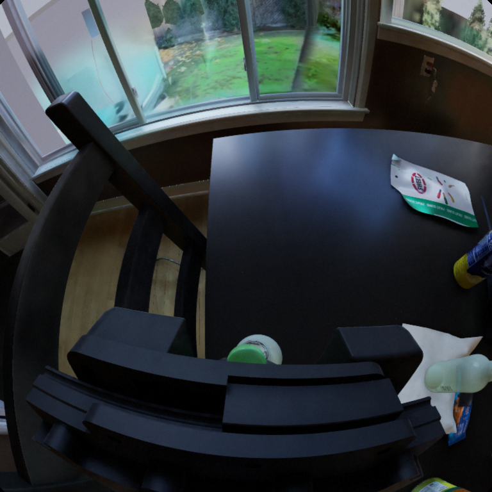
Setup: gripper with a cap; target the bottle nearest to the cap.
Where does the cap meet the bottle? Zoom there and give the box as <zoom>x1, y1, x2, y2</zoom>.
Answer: <zoom>210, 300, 310, 400</zoom>
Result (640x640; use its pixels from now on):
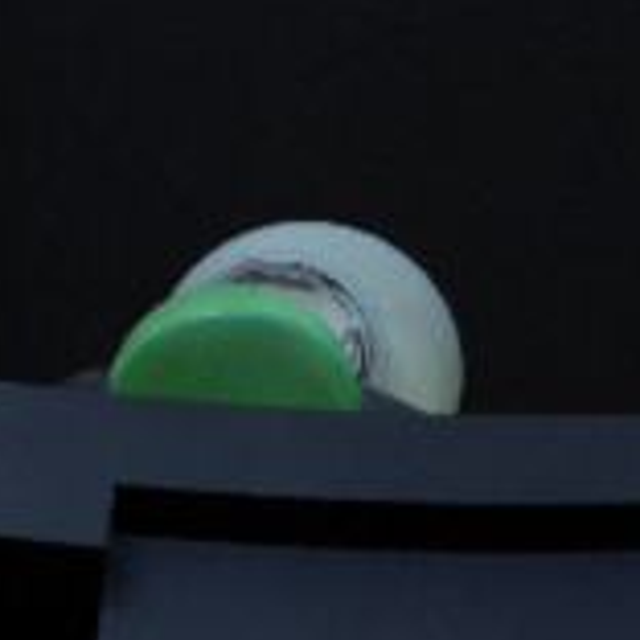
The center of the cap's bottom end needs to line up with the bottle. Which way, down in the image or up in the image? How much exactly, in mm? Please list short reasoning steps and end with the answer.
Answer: Leading end at (232, 401), bottle at (264, 346)
Gap along the axis ≈ 8.5 mm
Pushed straight on, it lands at (240, 403)
Its miss has a component of 56.6 px down in the image
Scale that way ≈ 8.85 px/mm
Offset = 56.6 / 8.85 = 6.4 mm
So: up, 6.4 mm
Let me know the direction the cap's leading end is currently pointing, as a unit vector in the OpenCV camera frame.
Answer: [-0.01, 0.29, 0.96]
